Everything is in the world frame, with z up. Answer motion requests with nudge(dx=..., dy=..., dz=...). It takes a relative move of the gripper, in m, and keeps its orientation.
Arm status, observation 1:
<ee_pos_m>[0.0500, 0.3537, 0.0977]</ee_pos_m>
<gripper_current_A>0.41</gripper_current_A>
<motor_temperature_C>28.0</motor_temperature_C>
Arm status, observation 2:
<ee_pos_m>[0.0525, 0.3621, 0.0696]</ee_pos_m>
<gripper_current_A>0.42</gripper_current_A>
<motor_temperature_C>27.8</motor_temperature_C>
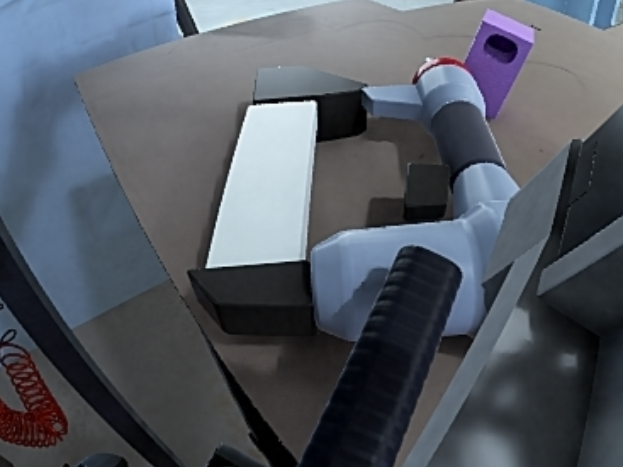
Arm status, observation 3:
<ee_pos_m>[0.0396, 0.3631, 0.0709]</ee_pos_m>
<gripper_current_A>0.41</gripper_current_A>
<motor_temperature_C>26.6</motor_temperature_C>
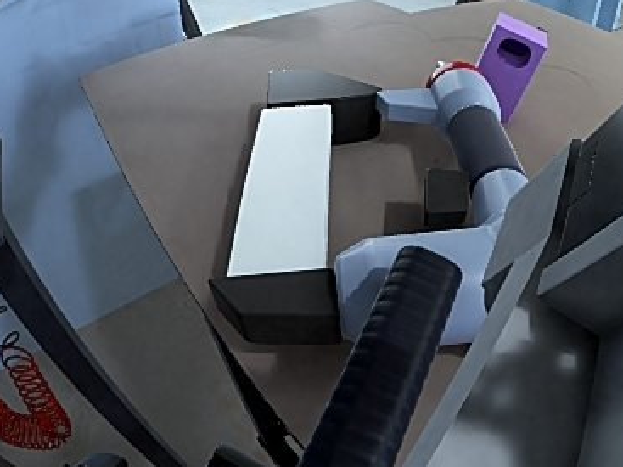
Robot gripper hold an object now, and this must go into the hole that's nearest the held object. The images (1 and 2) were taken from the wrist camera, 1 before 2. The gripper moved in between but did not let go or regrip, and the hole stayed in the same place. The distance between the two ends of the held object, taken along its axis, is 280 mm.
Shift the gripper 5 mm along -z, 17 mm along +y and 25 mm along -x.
nudge(dx=-0.0250, dy=0.0170, dz=-0.0050)
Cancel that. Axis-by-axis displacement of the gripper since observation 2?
[-0.0129, 0.0010, 0.0013]
